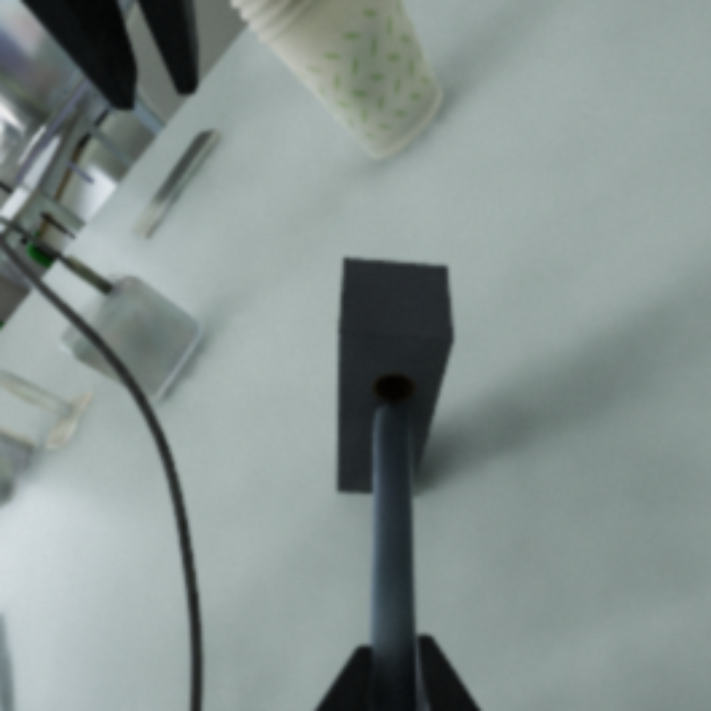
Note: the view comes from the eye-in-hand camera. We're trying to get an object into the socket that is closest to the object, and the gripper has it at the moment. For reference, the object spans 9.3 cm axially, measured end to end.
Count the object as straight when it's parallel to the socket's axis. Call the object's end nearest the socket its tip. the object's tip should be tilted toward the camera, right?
yes

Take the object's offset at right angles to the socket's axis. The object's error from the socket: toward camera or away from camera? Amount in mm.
Away from camera, 8.5 mm.

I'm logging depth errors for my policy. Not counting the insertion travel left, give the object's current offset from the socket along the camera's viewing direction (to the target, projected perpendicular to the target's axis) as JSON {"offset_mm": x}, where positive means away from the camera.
{"offset_mm": 8.5}

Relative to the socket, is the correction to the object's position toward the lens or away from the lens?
Toward the lens
